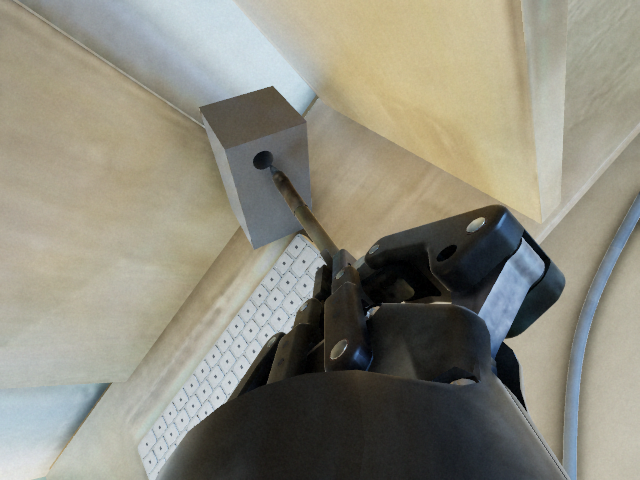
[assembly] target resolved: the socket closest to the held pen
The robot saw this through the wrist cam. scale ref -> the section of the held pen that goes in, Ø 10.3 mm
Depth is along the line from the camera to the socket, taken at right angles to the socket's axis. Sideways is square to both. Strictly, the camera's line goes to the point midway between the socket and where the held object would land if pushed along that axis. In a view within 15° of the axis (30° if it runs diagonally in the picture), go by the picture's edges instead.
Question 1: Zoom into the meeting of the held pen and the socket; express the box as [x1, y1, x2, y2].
[210, 120, 310, 220]
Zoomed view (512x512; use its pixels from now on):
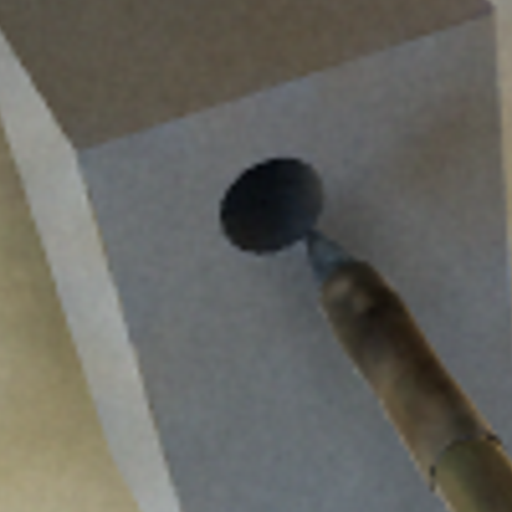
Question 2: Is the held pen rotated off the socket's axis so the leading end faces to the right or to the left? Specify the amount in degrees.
right, 1 degree
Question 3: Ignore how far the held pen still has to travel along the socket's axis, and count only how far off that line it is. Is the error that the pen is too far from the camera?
Yes
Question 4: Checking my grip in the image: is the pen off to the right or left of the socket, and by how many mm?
Right, 2.0 mm
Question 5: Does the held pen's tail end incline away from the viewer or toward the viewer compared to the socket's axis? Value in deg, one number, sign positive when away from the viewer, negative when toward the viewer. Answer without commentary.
0
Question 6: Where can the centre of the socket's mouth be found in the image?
(273, 206)
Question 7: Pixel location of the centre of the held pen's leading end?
(311, 234)
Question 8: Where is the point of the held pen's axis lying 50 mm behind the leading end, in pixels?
(470, 464)
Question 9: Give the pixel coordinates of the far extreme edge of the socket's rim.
(298, 241)
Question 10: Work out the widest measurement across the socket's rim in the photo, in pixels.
112 px
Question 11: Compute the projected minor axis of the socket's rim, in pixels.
87 px
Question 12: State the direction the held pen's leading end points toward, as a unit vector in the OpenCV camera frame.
[-0.47, -0.68, 0.56]
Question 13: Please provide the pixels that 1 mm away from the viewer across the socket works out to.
5.8
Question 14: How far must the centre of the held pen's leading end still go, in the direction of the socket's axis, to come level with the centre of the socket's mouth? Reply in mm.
1.0 mm
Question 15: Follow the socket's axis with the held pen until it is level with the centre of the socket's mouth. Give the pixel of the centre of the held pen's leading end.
(308, 230)
